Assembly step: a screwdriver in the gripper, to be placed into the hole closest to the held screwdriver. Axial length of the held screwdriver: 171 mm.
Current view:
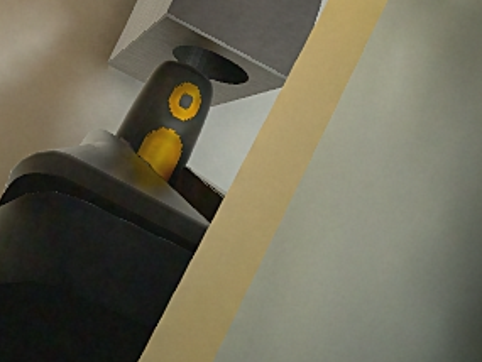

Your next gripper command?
Tilt the screwdriver's rear end 4 deg to the right and 14 deg nearer to the camera, pivoting on its leading end. Shift the screwdriver 4 mm to the right. Then slide it straight in.
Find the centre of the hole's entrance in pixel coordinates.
[209, 65]
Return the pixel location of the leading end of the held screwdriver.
[191, 67]
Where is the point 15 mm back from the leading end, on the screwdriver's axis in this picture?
[162, 126]
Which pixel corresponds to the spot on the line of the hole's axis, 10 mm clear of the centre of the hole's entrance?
[194, 105]
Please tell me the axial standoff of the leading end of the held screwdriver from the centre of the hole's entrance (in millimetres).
2
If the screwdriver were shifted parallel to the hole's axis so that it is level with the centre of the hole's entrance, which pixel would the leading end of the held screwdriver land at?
[194, 59]
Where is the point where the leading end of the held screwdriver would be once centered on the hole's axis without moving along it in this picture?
[207, 72]
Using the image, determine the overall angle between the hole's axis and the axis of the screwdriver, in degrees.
15
